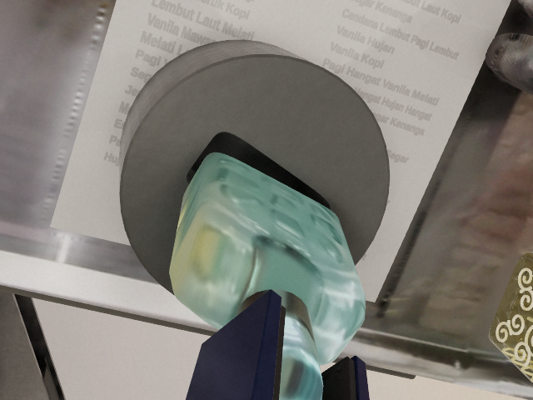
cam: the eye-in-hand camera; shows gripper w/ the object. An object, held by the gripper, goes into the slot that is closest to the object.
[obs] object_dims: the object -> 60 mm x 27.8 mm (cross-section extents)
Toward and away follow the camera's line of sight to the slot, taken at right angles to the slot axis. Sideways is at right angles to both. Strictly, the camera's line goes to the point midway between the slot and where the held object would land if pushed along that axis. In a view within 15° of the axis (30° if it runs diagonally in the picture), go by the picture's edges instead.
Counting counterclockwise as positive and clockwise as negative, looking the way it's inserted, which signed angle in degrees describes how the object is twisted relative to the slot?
8°
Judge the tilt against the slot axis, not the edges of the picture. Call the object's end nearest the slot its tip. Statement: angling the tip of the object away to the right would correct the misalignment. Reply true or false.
false
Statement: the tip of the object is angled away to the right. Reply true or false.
true
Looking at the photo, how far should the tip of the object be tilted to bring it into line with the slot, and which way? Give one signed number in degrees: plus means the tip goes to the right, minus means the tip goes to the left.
-10°
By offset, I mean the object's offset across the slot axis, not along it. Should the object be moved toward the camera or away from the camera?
toward the camera
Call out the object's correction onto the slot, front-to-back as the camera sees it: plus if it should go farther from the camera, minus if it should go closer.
-0.8 mm
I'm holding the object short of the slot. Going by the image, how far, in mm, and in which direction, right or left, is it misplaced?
2.7 mm, left
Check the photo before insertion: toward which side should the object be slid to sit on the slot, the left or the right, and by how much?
The right, 2.7 mm
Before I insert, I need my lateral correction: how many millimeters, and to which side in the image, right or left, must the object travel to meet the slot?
2.7 mm, right
